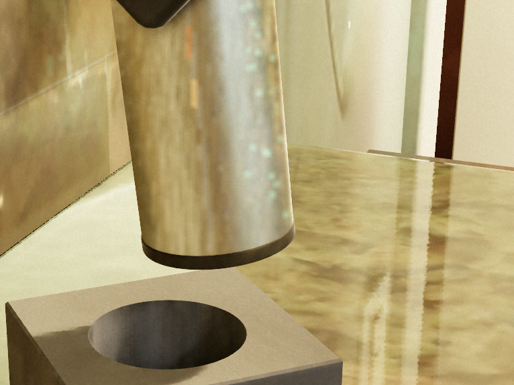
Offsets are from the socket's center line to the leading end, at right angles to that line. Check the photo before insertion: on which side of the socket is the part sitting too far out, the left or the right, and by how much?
The right, 10.4 mm
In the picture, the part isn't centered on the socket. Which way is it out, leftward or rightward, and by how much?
Rightward, 10.4 mm
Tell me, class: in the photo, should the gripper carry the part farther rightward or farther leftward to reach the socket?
It should carry it farther leftward.
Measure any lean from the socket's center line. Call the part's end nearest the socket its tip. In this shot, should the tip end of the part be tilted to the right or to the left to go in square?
It should be tilted to the left.
